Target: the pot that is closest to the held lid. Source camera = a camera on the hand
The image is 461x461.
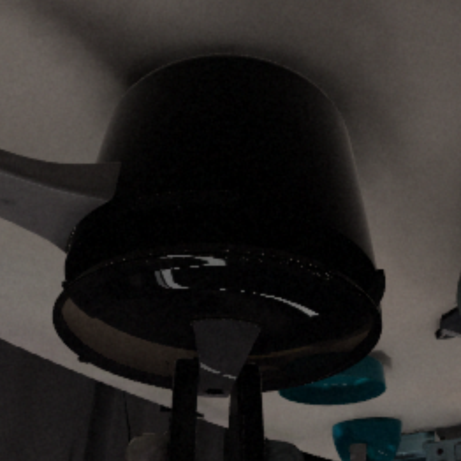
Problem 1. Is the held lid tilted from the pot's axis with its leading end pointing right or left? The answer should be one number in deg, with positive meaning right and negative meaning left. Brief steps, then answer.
Leading end at [216, 333]
20 mm back along its center line: [214, 387]
If it were straight, that would be at [213, 388]
The difference has a component of 1.2 px right
At about 3.02 px/mm, that's 1.2 / 3.02 = 0.4 mm
Its rear end leans asin(0.4 / 20) = 1° that way, so its leading end points left
Answer: -1

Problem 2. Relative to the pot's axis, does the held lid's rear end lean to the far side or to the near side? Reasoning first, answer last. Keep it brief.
If it were straight, the held lid would be seen about 68° from end-on
It's seen about 66° from end-on
Its rear end leans 68 - 66 = 2° to the near side, so its leading end points to the far side
Answer: near side
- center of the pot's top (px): [220, 301]
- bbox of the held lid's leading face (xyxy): [62, 243, 372, 382]
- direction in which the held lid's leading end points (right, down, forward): [0.05, -0.84, 0.54]
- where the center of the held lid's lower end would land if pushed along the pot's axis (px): [218, 300]
